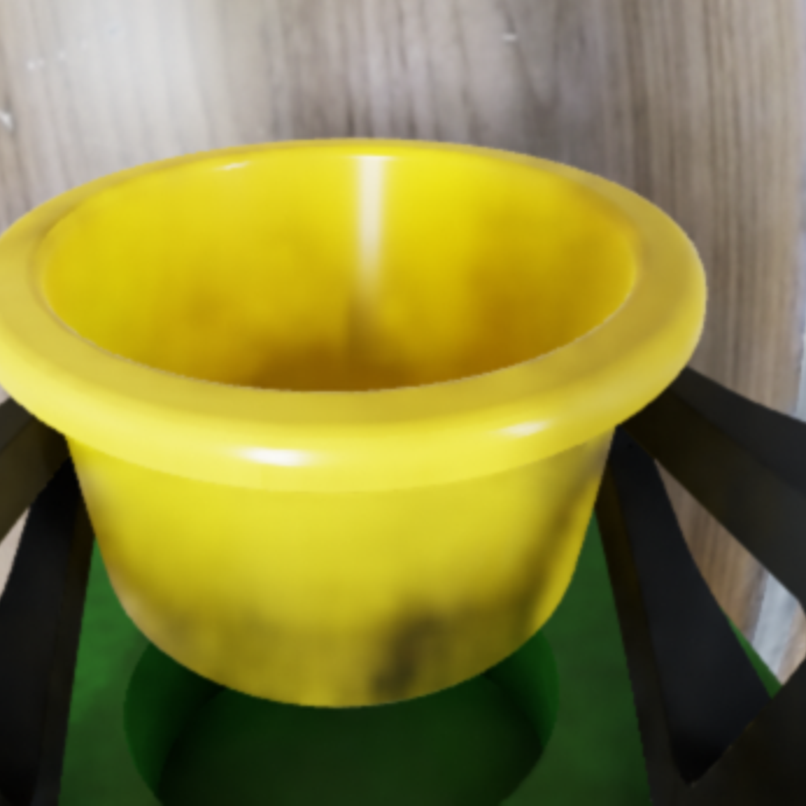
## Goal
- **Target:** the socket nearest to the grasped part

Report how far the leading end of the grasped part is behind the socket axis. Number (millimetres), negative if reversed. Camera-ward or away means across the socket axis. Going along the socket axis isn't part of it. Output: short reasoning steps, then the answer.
Leading end at (341, 529), socket at (339, 684)
Gap along the axis ≈ 35.4 mm
Pushed straight in, it lands at (358, 685)
Its miss has a component of 3.4 px toward the viewer
Scale that way ≈ 4.16 px/mm
Offset = 3.4 / 4.16 = 0.8 mm
Answer: -0.8
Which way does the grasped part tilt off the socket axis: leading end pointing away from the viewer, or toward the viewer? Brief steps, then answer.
Leading end at (341, 529)
30 mm back along its center line: (339, 355)
If it were straight, that would be at (321, 347)
The difference has a component of 8.2 px toward the viewer
At about 3.28 px/mm, that's 8.2 / 3.28 = 2.5 mm
Its tail end leans asin(2.5 / 30) = 5° that way, so its leading end points away from the viewer
Answer: away
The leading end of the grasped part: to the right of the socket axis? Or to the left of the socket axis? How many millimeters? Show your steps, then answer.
Leading end at (341, 529), socket at (339, 684)
Gap along the axis ≈ 35.4 mm
Pushed straight in, it lands at (358, 685)
Its miss has a component of 18.8 px to the right
Scale that way ≈ 6.01 px/mm
Offset = 18.8 / 6.01 = 3.1 mm
Answer: right, 3.1 mm
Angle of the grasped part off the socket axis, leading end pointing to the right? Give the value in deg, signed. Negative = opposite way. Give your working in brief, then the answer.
Leading end at (341, 529)
30 mm back along its center line: (339, 355)
If it were straight, that would be at (321, 347)
The difference has a component of 17.2 px to the right
At about 7.81 px/mm, that's 17.2 / 7.81 = 2.2 mm
Its tail end leans asin(2.2 / 30) = 4° that way, so its leading end points to the left
Answer: -4
